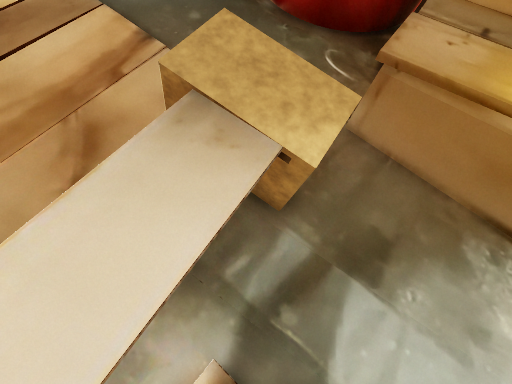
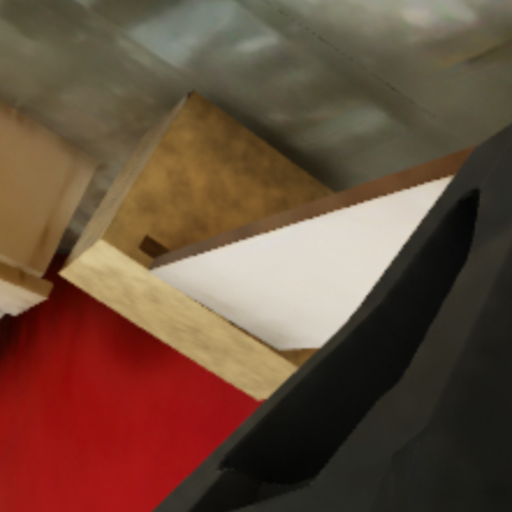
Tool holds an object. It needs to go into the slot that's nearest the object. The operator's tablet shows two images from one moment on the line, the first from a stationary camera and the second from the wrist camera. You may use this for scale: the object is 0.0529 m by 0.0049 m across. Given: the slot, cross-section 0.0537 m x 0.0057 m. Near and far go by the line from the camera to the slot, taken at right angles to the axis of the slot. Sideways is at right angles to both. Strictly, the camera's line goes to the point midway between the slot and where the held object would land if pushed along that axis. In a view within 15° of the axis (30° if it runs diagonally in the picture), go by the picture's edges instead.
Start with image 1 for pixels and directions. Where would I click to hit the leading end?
(236, 120)
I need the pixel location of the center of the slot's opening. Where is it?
(245, 131)
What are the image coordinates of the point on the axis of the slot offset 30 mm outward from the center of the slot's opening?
(209, 173)
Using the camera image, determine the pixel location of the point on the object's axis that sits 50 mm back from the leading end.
(169, 189)
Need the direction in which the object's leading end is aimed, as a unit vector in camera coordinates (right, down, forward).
[0.49, -0.68, 0.54]
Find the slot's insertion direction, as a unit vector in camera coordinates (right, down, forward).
[0.54, -0.73, 0.42]
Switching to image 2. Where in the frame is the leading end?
(217, 305)
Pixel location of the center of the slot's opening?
(208, 285)
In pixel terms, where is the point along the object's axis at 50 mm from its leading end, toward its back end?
(271, 294)
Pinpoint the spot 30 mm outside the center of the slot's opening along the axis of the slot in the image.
(245, 267)
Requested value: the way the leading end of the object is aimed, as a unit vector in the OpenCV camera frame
[-0.54, 0.07, 0.84]
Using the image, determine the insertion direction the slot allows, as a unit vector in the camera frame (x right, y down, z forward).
[-0.61, 0.18, 0.77]
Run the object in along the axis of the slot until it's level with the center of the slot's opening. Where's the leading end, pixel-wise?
(216, 305)
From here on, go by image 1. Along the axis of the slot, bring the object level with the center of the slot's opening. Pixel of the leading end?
(237, 119)
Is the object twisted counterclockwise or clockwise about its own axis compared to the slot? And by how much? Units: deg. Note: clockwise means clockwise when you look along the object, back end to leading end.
Counterclockwise, 2.0°
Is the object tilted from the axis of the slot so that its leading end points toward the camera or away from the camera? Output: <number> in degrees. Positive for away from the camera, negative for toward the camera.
8.2
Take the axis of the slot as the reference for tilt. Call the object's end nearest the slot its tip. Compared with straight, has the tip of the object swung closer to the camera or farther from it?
farther
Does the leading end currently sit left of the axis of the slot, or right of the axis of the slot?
Left
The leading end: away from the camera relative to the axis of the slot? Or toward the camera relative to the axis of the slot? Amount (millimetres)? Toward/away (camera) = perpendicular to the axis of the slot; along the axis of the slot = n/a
Toward, 2.5 mm
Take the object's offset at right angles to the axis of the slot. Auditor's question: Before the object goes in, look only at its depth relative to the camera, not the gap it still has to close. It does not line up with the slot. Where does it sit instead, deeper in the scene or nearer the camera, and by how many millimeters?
Nearer the camera, 2.5 mm
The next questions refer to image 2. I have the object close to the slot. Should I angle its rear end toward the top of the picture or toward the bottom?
Top
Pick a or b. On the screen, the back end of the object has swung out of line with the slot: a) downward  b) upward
a
